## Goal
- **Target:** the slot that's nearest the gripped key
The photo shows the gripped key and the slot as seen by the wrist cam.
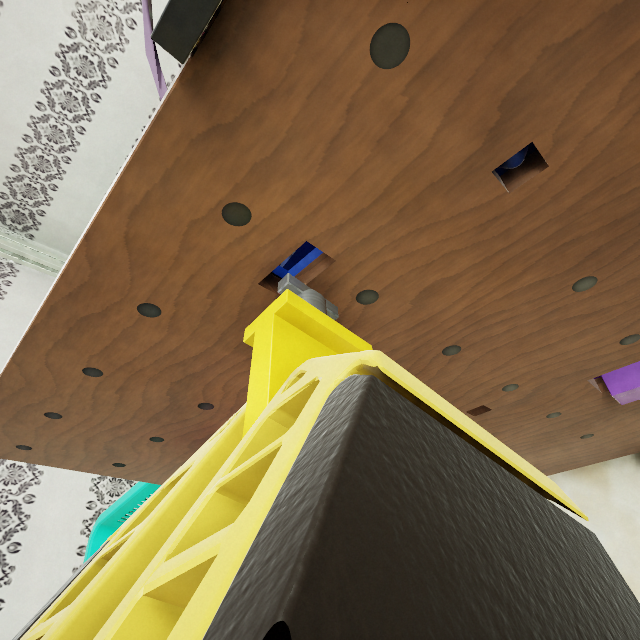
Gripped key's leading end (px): x=308, y=295
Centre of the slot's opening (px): x=295, y=272
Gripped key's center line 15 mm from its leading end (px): x=310, y=338
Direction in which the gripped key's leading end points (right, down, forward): [-0.04, -0.66, 0.75]
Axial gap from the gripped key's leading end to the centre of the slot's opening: 4 mm
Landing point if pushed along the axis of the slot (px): x=308, y=283
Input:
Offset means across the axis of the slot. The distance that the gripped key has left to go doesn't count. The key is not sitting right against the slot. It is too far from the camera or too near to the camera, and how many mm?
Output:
Too far from the camera, by 4 mm.
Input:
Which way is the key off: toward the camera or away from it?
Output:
Away from the camera, 4 mm.
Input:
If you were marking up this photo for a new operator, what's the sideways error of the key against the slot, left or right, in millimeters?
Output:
Right, 3 mm
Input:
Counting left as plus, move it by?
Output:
3 mm
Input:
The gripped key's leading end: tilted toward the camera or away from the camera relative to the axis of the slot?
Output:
Away
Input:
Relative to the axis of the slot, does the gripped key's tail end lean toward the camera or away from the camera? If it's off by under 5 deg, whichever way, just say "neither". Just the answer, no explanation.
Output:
Toward
